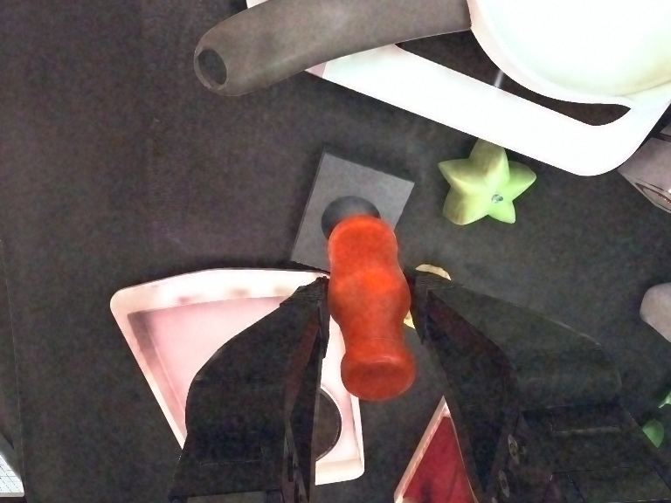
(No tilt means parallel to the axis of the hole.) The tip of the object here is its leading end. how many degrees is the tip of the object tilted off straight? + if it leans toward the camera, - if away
+3.8°
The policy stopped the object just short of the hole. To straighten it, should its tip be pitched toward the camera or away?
Its tip should be pitched away from the camera.
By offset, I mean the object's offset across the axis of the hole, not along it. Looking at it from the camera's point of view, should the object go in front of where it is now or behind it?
behind
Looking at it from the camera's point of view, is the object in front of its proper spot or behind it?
front
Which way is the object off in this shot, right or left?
It's off to the right.
